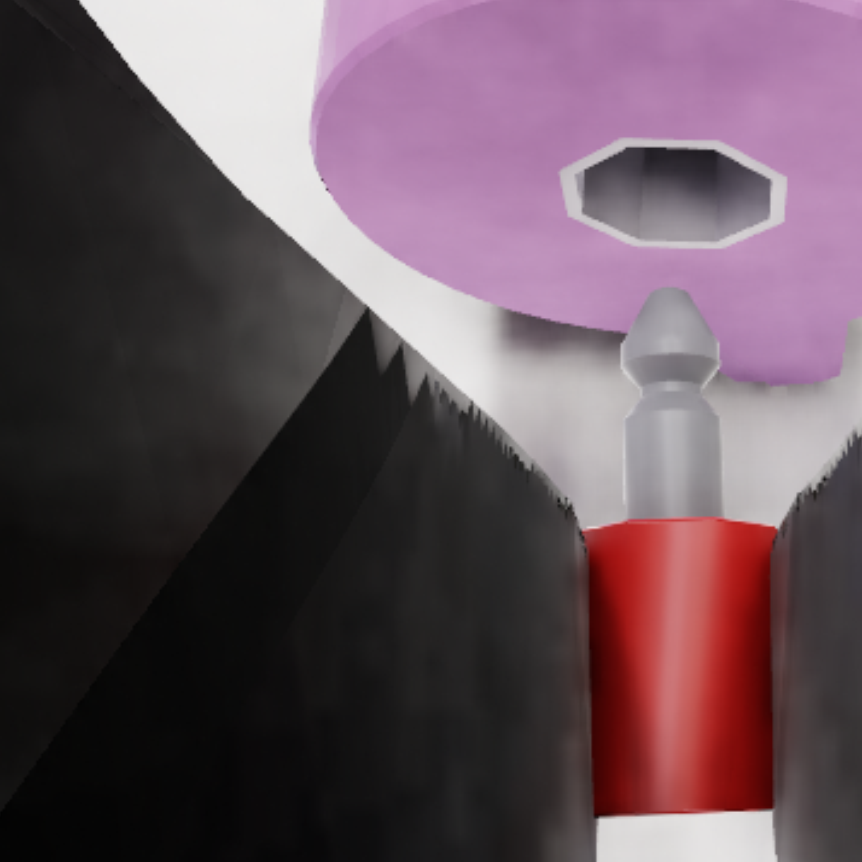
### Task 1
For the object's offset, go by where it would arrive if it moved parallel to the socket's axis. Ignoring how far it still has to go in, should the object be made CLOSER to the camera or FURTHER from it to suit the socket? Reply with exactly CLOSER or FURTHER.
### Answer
FURTHER
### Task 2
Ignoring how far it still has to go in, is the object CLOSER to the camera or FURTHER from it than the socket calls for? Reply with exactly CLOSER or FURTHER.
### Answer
CLOSER
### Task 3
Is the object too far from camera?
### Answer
No
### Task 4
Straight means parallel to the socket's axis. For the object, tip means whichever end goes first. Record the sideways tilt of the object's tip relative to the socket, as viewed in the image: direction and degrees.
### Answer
Left, 3.9°
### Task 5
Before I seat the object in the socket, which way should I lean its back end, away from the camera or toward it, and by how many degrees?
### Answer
Toward the camera, by 7.1 degrees.
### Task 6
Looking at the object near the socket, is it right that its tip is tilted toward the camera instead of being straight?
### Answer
Yes
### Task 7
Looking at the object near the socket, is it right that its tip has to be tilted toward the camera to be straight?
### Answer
No
